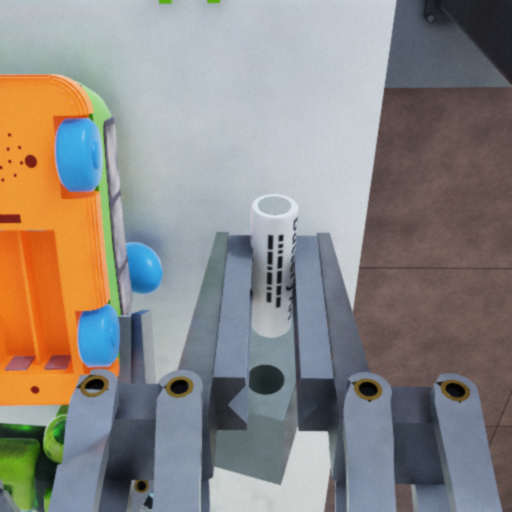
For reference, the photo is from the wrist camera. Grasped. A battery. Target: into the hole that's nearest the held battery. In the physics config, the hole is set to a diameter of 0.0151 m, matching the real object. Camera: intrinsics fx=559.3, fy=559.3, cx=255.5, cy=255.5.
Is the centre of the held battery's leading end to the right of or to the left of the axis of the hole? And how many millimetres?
right, 1.6 mm
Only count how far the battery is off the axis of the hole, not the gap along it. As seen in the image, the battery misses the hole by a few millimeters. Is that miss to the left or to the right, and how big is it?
To the right, 1.6 mm
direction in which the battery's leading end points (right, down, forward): [-0.01, 0.79, 0.61]
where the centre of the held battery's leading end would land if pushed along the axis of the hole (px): (269, 389)
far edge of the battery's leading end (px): (271, 313)
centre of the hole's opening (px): (265, 379)
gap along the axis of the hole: 33.9 mm
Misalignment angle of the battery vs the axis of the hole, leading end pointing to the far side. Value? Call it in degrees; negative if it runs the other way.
0
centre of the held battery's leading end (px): (270, 326)
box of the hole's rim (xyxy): [246, 364, 284, 394]
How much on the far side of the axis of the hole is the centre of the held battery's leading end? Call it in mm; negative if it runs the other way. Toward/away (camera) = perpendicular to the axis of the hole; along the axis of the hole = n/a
-4.8
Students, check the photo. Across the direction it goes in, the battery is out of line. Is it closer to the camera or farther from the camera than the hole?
Closer
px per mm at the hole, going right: 2.5
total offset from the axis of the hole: 5.1 mm
